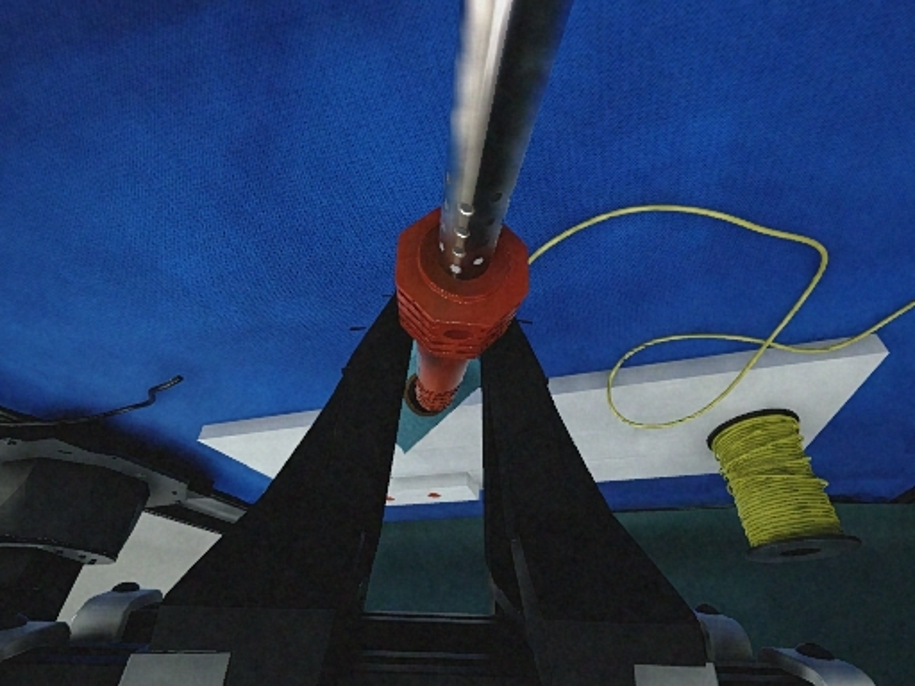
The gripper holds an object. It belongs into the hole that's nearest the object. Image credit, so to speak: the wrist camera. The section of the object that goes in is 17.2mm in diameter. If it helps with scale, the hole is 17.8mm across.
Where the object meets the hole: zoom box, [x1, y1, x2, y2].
[340, 320, 520, 500]
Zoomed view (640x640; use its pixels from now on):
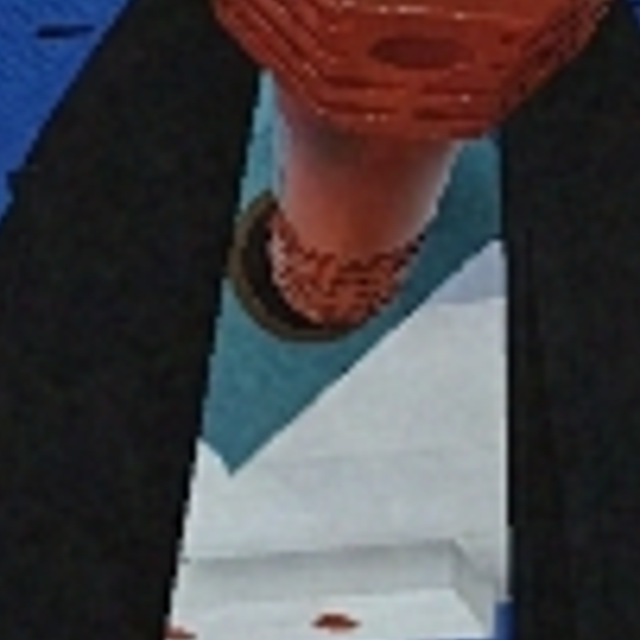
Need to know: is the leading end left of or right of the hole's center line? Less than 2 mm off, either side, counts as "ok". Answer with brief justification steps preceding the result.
Leading end at [339, 259], hole at [312, 258]
Gap along the axis ≈ 8.4 mm
Pushed straight in, it lands at [338, 264]
Its miss has a component of 26.9 px right
Scale that way ≈ 7.79 px/mm
Offset = 26.9 / 7.79 = 3.5 mm
So: right
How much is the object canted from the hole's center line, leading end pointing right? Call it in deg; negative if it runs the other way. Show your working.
Leading end at [339, 259]
50 mm back along its center line: [366, 135]
If it were straight, that would be at [344, 215]
The difference has a component of 21.4 px right
At about 11.01 px/mm, that's 21.4 / 11.01 = 1.9 mm
Its rear end leans asin(1.9 / 50) = 2° that way, so its leading end points left
So: -2
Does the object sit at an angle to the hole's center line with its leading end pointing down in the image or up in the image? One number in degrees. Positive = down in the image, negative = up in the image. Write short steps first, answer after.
Leading end at [339, 259]
50 mm back along its center line: [366, 135]
If it were straight, that would be at [344, 215]
The difference has a component of 81.9 px up in the image
At about 10.93 px/mm, that's 81.9 / 10.93 = 7.5 mm
Its rear end leans asin(7.5 / 50) = 9° that way, so its leading end points down in the image
So: 9
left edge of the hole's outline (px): [242, 258]
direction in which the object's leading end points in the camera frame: [-0.10, 0.34, 0.94]
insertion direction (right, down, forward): [-0.06, 0.19, 0.98]
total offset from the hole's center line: 3.5 mm
